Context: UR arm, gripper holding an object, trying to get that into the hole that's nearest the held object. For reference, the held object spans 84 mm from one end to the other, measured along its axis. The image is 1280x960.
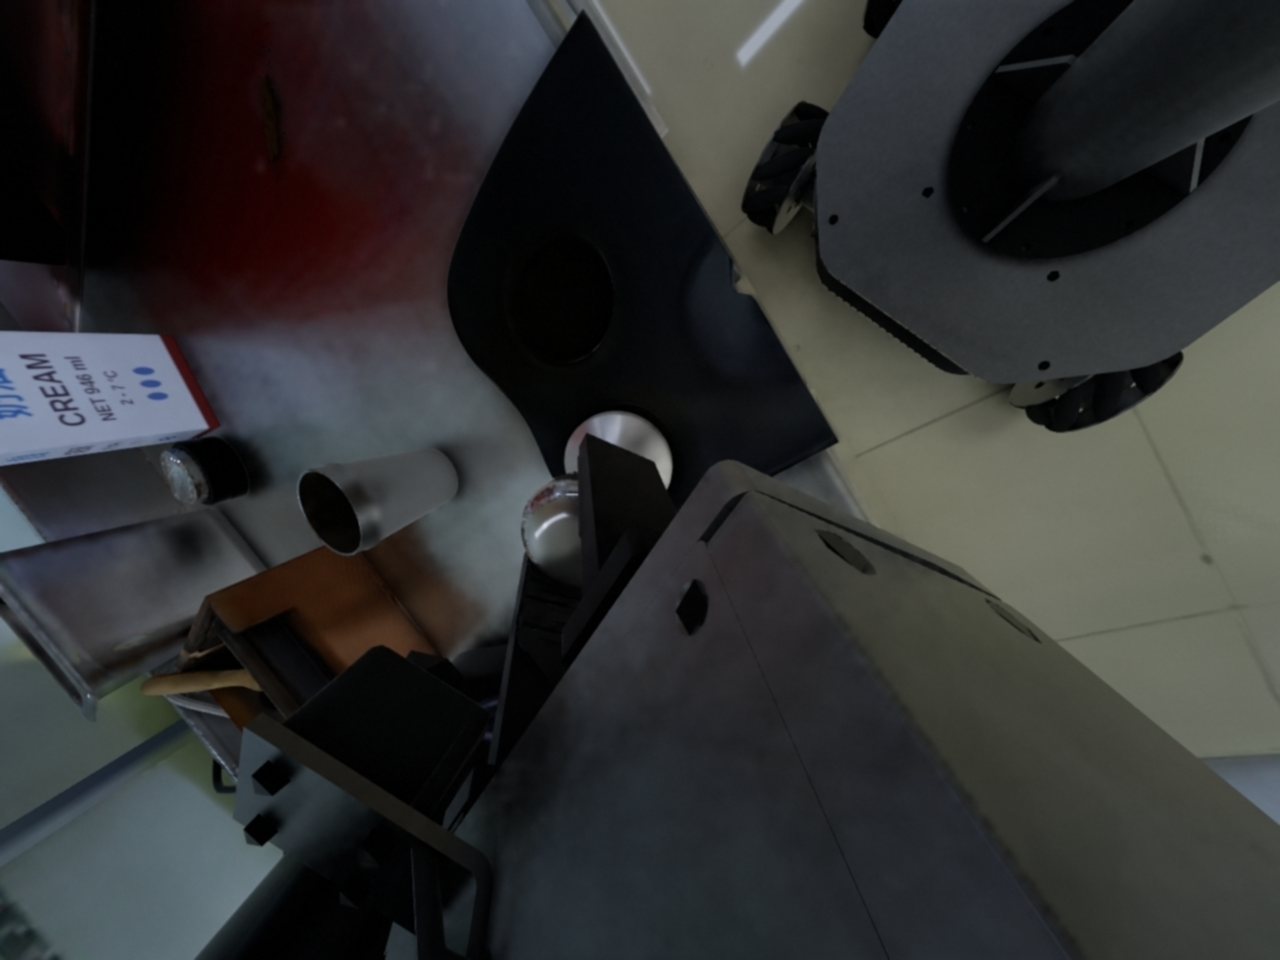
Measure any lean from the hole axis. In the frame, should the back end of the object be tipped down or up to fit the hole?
up

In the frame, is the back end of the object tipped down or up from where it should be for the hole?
down

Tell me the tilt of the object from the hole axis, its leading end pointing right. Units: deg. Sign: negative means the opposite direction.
-14

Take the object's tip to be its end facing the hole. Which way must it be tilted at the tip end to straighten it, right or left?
right

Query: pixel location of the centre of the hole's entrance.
(625, 460)

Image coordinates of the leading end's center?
(619, 463)

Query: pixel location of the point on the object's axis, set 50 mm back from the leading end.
(596, 502)

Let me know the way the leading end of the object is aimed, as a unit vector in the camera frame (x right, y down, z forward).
[0.14, -0.37, 0.92]

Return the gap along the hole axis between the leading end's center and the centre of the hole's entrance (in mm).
9.0 mm

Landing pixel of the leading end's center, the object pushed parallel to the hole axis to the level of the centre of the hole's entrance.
(625, 459)

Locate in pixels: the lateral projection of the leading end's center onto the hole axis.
(618, 464)
